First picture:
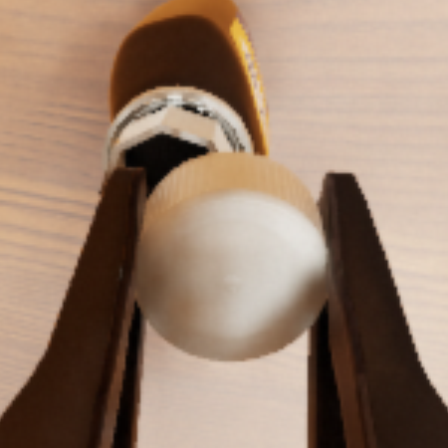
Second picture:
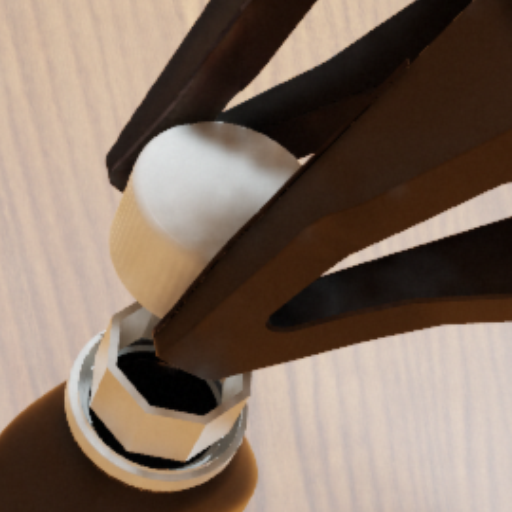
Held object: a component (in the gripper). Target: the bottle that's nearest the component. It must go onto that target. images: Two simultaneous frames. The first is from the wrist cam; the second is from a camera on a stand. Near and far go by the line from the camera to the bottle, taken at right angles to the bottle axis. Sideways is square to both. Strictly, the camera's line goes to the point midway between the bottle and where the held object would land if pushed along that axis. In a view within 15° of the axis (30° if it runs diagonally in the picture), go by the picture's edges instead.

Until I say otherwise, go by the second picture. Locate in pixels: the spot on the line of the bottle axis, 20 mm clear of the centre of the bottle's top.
(216, 285)

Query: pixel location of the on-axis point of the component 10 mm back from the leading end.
(220, 215)

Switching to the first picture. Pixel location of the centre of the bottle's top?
(167, 190)

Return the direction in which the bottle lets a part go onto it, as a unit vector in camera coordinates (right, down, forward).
[0.16, -0.31, 0.94]

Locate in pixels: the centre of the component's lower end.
(230, 236)

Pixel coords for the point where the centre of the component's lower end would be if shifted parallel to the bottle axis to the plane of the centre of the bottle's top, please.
(233, 213)

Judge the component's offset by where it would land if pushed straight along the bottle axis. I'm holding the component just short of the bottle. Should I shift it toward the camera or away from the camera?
I should shift it toward the camera.

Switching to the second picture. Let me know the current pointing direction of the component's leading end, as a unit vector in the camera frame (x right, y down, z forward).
[-0.25, 0.58, 0.77]

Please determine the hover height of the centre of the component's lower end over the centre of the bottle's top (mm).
10 mm

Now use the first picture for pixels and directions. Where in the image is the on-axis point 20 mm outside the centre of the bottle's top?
(149, 239)

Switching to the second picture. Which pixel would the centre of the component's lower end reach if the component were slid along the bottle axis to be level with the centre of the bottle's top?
(186, 289)

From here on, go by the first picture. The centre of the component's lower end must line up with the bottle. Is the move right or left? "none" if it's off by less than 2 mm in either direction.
Left

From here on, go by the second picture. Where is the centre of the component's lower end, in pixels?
(203, 255)

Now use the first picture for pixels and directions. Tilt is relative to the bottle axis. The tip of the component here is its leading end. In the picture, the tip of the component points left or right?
left

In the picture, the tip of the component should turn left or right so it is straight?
right

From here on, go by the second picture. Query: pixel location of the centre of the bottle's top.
(181, 355)

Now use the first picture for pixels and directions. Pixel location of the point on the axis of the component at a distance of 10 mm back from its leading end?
(231, 265)
